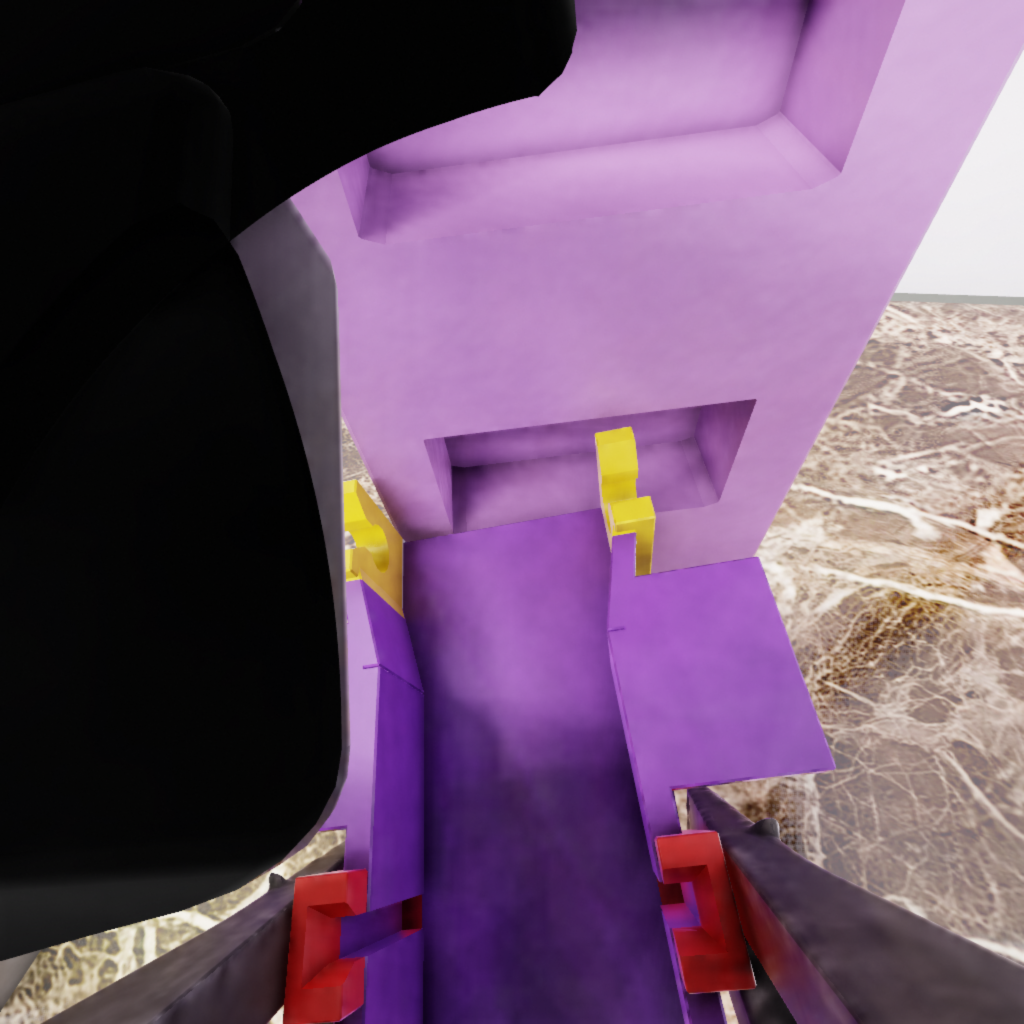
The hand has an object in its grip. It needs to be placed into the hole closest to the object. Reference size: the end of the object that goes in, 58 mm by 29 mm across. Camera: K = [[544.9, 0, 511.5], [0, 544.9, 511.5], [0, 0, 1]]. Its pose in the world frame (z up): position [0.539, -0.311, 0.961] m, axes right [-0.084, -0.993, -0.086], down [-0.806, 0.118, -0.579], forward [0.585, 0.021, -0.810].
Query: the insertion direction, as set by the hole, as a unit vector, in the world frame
[1.00, 0.00, 0.00]
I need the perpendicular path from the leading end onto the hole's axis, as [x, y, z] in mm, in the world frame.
[0.0, -20.7, -1.5]
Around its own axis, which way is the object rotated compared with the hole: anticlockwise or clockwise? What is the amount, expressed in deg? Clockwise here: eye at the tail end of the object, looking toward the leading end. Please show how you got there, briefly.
Across its leading end, its midline runs from [355, 521] to [631, 470]
Matched to the hole, that would run from [350, 513] to [630, 478]
So it's rolled about 6° anticlockwise
Final answer: 6 degrees anticlockwise
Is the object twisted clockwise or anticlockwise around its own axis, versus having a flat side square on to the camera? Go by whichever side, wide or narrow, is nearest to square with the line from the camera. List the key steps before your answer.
Across its leading end, its midline runs from [355, 521] to [631, 470]
Square to the camera, that would run from [347, 509] to [628, 484]
So it's rolled about 10° anticlockwise
Final answer: Anticlockwise
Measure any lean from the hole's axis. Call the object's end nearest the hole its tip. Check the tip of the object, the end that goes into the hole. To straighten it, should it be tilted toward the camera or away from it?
Away from it
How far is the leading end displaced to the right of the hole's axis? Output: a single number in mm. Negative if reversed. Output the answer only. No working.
-20.6
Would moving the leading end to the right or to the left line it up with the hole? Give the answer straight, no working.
Right
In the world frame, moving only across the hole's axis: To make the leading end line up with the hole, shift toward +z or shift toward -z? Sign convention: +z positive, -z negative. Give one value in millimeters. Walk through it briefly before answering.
Move to the right ≈ 20.6 mm, along [0.00, -1.00, 0.04]
Move away from the viewer ≈ 2.4 mm, along [0.00, -0.04, -1.00]
z: 20.6 × 0.04 + 2.4 × -1.0 = -1.6 mm
Final answer: -1.6
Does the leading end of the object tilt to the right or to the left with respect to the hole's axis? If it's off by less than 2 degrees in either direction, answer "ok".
ok
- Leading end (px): [489, 496]
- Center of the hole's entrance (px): [586, 476]
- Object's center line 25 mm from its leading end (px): [500, 611]
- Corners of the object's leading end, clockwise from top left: [323, 484], [631, 425], [630, 506], [382, 550]
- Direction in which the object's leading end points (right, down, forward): [-0.10, -0.85, 0.51]
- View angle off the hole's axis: 52 degrees
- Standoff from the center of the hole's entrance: 3.5 mm
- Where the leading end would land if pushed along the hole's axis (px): [488, 483]
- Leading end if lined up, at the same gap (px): [589, 488]
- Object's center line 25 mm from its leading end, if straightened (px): [497, 606]
